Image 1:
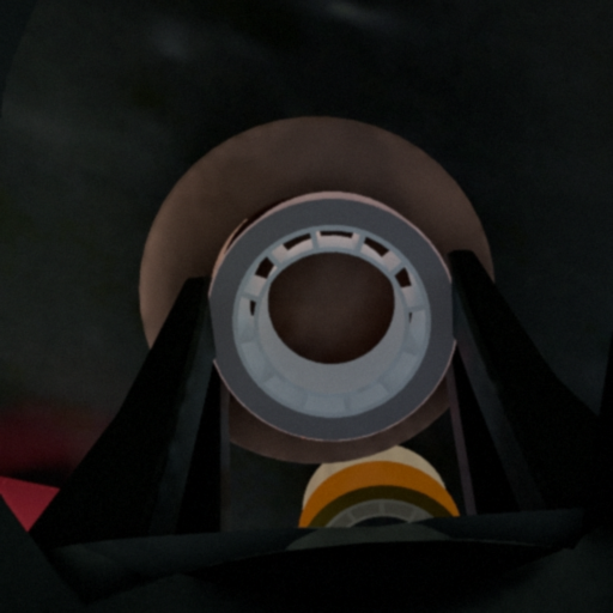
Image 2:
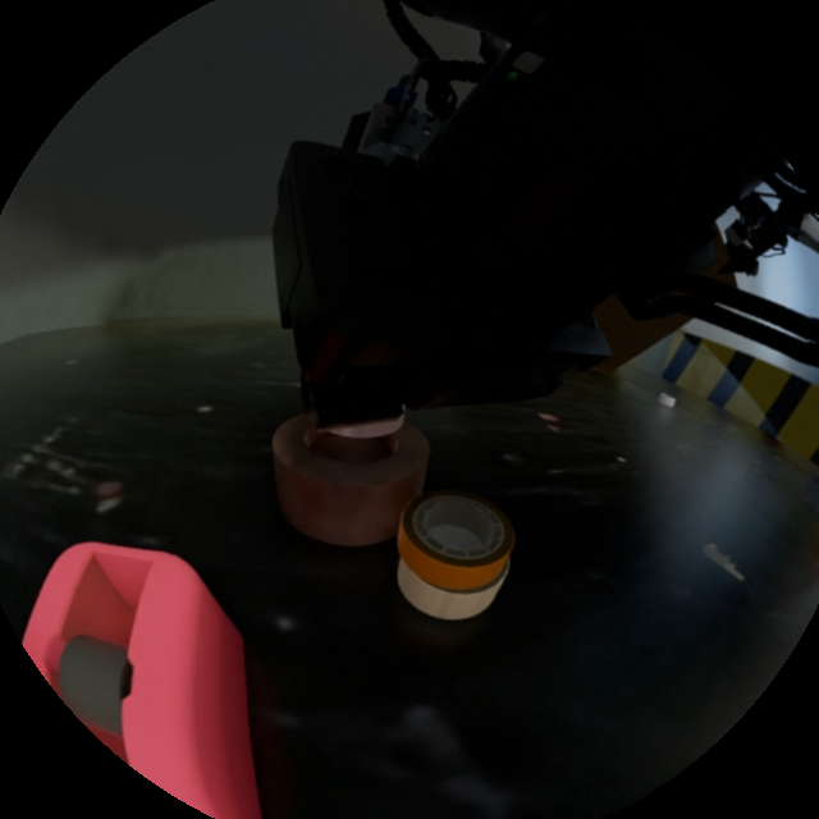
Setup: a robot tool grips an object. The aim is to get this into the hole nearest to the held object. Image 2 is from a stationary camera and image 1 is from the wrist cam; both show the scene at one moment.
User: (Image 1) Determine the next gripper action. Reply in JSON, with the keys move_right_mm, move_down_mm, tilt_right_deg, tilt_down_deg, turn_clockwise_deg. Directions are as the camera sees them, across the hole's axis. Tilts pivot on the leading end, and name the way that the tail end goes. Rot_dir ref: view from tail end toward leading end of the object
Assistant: {"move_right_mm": -3.3, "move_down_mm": 1.9, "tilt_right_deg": 0, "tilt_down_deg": 1, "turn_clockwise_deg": 0}
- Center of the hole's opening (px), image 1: (315, 301)
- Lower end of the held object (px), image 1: (331, 303)
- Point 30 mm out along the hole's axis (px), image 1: (312, 340)
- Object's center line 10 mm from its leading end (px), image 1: (331, 314)
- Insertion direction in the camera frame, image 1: [0.03, -0.23, 0.97]
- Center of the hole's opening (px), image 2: (351, 437)
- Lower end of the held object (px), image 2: (357, 416)
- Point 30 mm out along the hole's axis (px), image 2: (355, 378)
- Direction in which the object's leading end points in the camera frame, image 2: [-0.12, 0.92, 0.36]
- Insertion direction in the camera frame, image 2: [-0.13, 0.92, 0.37]
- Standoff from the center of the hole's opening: 10 mm
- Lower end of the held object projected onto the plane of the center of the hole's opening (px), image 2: (356, 435)
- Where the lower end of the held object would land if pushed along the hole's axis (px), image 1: (330, 293)
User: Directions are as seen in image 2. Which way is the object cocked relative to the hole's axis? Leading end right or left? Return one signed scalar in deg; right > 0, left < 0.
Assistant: 0
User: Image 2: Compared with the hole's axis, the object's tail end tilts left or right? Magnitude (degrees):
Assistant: 0°
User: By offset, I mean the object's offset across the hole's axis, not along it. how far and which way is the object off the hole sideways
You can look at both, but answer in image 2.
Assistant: 2 mm right
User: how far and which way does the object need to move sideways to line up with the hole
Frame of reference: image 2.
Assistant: 2 mm left
